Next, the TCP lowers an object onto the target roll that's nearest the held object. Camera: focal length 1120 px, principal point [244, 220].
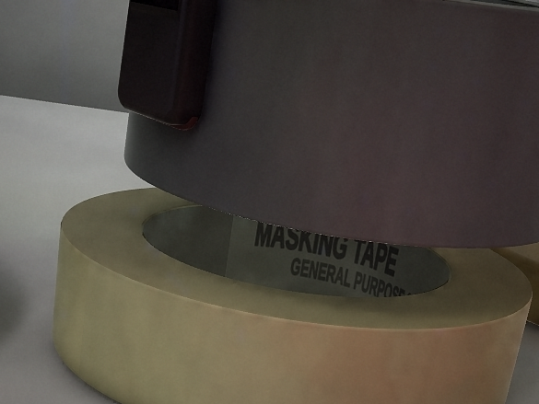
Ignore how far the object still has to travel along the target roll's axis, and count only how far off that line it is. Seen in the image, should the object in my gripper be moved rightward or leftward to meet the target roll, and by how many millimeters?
Leftward, 8.7 mm
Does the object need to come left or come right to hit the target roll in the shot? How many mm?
Left, 8.7 mm
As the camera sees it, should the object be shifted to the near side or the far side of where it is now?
the far side
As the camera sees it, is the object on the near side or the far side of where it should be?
the near side
